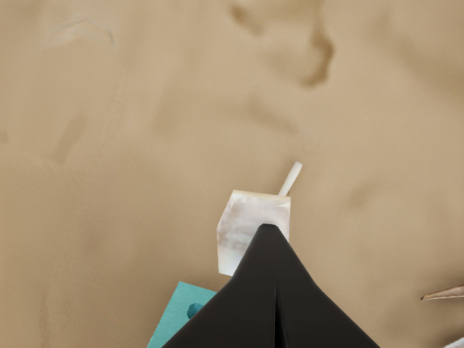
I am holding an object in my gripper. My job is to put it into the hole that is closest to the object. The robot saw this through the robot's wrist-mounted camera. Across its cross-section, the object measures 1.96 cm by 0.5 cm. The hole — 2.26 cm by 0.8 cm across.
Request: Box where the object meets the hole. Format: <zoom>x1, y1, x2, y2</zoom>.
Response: <zoom>90, 88, 350, 348</zoom>
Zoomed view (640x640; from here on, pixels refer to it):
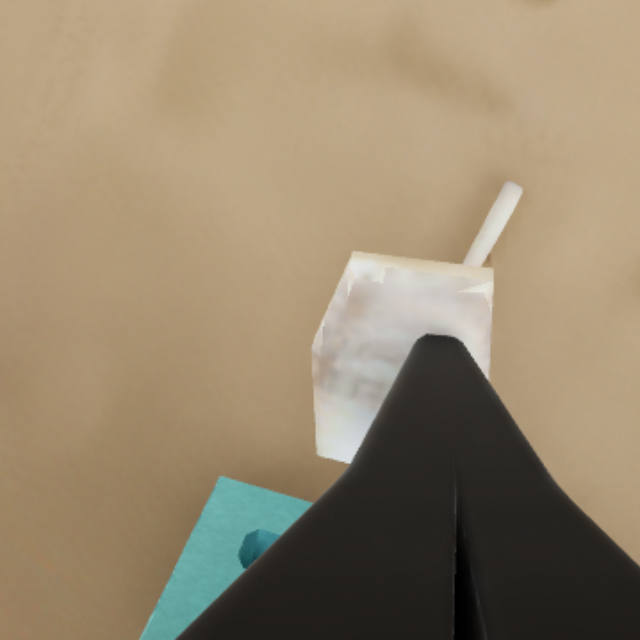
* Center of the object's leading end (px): (373, 462)
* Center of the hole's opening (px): (321, 568)
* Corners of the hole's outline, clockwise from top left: (249, 525), (406, 572), (399, 615), (233, 565)
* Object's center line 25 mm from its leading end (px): (425, 275)
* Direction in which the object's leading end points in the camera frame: [-0.20, 0.88, 0.44]
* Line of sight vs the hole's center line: 47°
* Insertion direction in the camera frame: [-0.20, 0.90, 0.39]

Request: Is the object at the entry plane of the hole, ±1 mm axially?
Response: No
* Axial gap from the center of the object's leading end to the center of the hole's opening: 26.8 mm
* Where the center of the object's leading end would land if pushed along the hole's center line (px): (327, 634)

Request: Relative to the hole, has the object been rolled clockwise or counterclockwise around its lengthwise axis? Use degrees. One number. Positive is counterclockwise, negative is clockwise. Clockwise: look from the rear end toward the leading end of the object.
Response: 4

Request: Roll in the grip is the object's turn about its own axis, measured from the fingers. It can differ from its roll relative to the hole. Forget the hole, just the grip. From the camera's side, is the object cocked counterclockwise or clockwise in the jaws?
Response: clockwise

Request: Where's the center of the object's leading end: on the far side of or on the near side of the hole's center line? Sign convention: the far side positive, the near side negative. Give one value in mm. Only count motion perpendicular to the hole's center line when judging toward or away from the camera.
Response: -10.5

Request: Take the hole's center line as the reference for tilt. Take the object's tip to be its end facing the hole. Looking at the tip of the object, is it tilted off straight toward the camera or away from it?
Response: Away

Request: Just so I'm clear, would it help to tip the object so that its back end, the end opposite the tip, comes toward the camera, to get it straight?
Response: No
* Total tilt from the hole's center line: 3°
